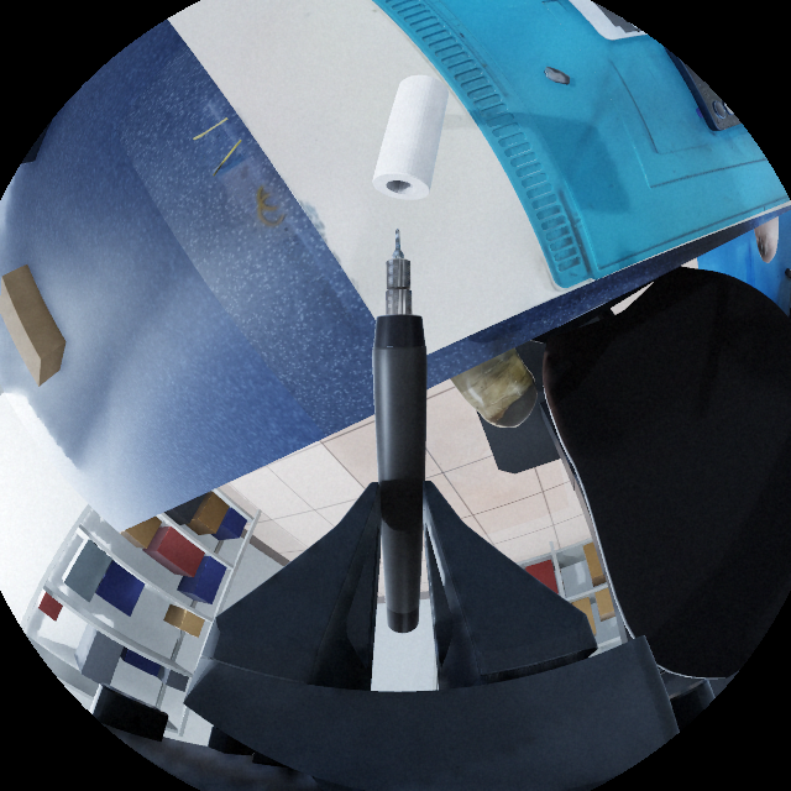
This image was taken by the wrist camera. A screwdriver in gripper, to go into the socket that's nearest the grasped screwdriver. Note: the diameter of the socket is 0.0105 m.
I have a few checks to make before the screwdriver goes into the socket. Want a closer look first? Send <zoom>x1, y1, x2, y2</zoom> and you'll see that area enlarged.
<zoom>340, 170, 490, 320</zoom>
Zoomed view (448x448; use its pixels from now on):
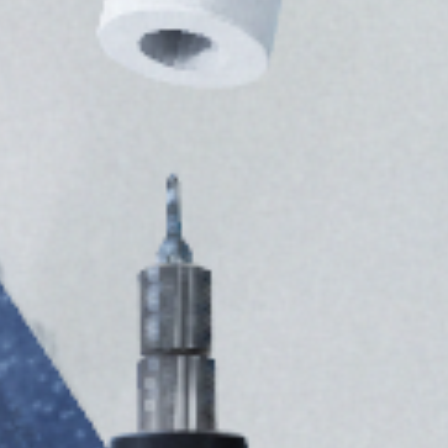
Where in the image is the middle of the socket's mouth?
(183, 51)
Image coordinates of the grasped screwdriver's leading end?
(172, 173)
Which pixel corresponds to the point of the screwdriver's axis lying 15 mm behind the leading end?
(175, 299)
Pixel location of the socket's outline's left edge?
(137, 43)
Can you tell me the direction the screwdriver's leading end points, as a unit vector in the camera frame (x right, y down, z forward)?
[-0.02, -0.98, -0.21]
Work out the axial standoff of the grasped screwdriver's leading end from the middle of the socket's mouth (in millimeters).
16
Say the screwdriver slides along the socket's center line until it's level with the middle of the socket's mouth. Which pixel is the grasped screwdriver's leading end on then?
(197, 54)
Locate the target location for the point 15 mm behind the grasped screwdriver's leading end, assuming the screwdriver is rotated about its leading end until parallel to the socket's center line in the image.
(147, 297)
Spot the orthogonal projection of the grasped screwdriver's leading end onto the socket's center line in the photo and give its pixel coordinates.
(157, 169)
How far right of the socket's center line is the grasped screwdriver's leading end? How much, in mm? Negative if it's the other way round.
+2
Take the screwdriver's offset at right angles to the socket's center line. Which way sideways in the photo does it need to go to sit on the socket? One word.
left
